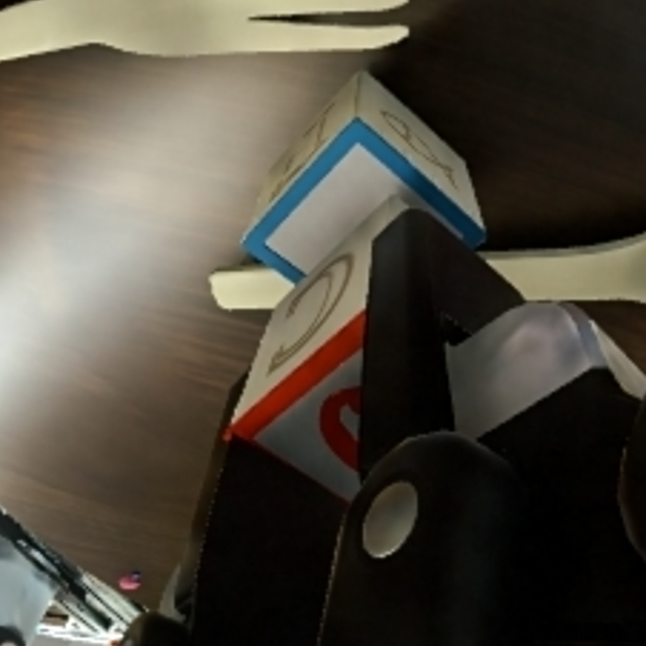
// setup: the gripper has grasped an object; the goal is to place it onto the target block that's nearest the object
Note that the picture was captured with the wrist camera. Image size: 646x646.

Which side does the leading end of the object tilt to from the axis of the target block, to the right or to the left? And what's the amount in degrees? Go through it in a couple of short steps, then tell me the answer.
Leading end at [398, 309]
10 mm back along its center line: [393, 347]
If it were straight, that would be at [397, 350]
The difference has a component of 3.8 px to the left
At about 6.78 px/mm, that's 3.8 / 6.78 = 0.6 mm
Its rear end leans asin(0.6 / 10) = 3° that way, so its leading end points to the right
Final answer: Right, 3°
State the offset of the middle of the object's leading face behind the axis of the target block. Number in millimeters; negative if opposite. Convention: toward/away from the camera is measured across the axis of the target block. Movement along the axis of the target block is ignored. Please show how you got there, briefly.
Leading end at [398, 309], target block at [362, 241]
Gap along the axis ≈ 3.4 mm
Pushed straight on, it lands at [398, 297]
Its miss has a component of 53.4 px away from the viewer
Scale that way ≈ 5.19 px/mm
Offset = 53.4 / 5.19 = 10.3 mm
Final answer: +10.3
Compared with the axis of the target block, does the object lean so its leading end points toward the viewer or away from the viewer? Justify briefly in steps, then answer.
If it were straight, the object would be seen about 37° from end-on
It's seen about 34° from end-on
Its rear end leans 37 - 34 = 3° toward the viewer, so its leading end points away from the viewer
Final answer: Away
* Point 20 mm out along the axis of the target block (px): [353, 321]
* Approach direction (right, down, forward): [0.07, -0.65, 0.76]
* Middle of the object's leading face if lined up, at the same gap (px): [361, 253]
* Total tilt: 5°
